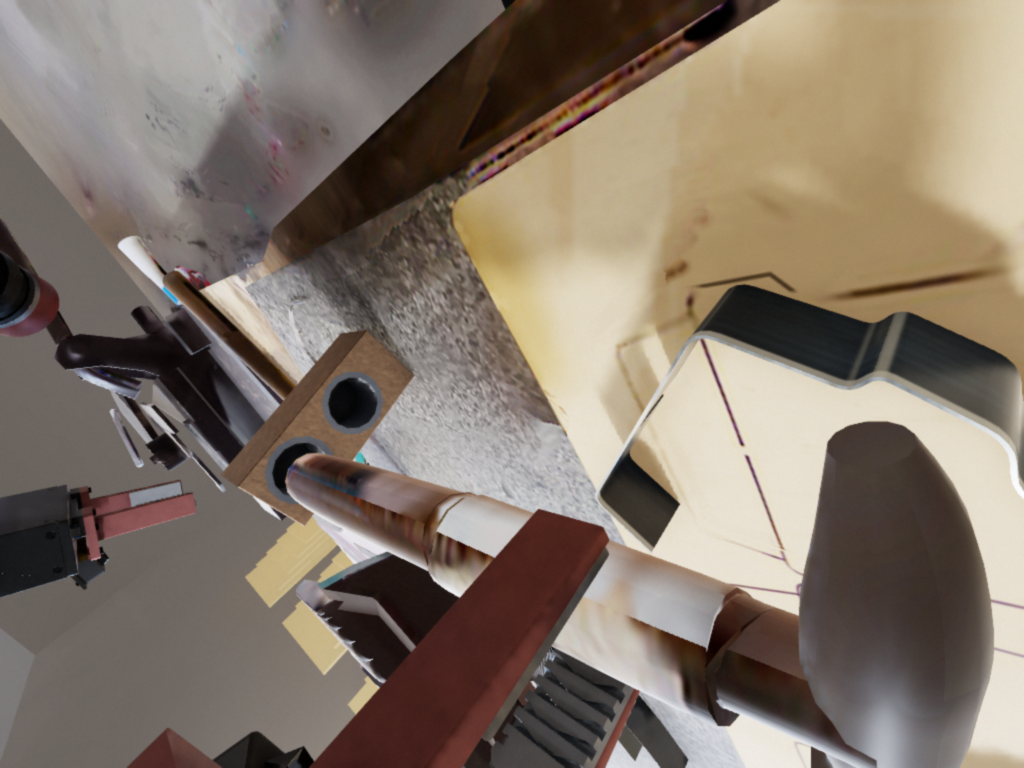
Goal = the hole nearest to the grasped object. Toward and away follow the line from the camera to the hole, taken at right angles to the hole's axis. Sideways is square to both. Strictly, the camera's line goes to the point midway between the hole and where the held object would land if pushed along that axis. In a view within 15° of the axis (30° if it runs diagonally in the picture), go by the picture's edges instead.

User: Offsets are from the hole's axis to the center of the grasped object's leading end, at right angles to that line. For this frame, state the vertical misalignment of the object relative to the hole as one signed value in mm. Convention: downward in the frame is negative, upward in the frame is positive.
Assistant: -1.6 mm
